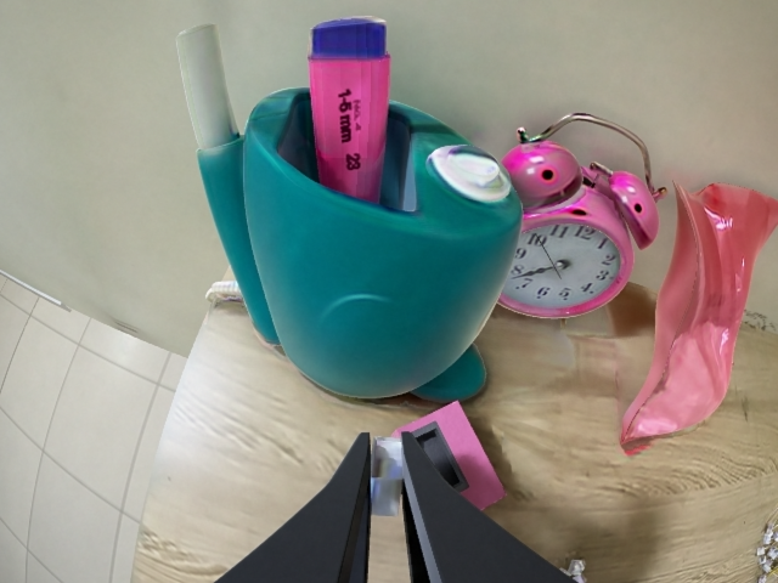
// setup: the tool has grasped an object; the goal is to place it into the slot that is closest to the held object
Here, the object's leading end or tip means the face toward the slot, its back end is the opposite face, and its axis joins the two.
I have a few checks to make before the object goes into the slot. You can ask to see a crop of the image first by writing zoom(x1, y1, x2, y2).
zoom(280, 333, 530, 583)
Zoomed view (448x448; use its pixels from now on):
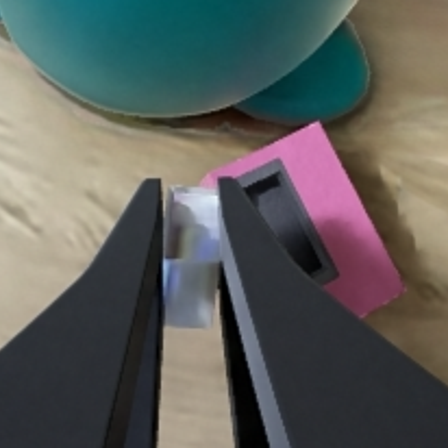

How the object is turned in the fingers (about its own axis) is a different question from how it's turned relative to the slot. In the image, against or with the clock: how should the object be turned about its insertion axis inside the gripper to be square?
against the clock

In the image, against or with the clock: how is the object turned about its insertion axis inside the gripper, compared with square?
with the clock

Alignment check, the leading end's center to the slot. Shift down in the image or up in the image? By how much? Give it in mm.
up, 4 mm

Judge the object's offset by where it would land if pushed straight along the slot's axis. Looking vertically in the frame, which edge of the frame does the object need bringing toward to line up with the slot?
The top edge

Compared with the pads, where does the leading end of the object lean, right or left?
left

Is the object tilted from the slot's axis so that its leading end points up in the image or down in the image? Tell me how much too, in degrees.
up, 17°

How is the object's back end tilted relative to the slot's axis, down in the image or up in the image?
down

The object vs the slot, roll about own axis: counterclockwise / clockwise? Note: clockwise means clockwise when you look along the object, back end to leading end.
clockwise

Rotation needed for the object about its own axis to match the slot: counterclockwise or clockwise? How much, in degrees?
counterclockwise, 30°

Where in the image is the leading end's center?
x=186, y=252

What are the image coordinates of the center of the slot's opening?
x=284, y=230

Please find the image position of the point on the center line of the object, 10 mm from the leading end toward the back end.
x=195, y=269

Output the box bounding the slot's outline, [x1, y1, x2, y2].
[238, 170, 330, 290]

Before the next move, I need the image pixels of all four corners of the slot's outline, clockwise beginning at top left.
x=238, y=190, x=280, y=170, x=330, y=268, x=288, y=290

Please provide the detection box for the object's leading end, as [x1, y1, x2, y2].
[151, 184, 221, 315]

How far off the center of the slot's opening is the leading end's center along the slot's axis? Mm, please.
Hard to tell when looking along the axis: about 24 to 40 mm. A side view would help.

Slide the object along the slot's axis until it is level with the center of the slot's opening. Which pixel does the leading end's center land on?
x=179, y=250
